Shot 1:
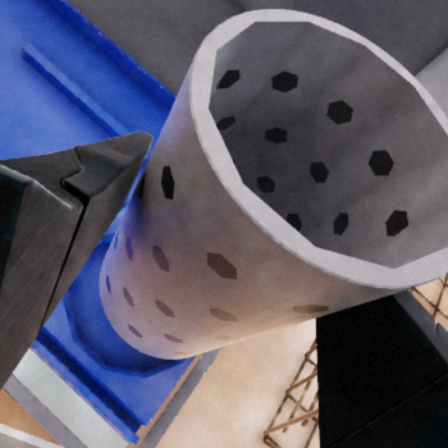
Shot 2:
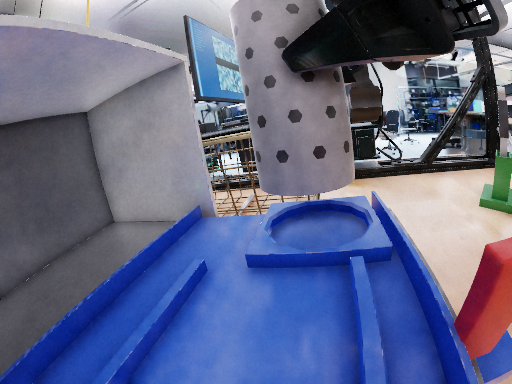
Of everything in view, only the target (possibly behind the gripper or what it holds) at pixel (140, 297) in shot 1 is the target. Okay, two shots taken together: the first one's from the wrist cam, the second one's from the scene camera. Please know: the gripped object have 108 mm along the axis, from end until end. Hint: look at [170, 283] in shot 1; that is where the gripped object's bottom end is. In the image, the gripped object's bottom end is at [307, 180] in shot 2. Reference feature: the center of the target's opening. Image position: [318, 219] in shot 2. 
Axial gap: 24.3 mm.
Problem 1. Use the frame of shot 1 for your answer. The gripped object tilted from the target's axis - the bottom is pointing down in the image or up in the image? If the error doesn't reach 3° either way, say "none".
none

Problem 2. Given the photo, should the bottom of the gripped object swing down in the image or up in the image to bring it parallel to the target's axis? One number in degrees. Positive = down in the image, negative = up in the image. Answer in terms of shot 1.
0
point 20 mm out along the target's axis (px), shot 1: [151, 285]
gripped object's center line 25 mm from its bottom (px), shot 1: [190, 265]
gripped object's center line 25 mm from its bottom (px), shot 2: [302, 139]
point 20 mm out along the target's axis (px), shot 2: [315, 188]
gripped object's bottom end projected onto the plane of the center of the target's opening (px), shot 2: [311, 216]
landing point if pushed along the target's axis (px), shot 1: [156, 297]
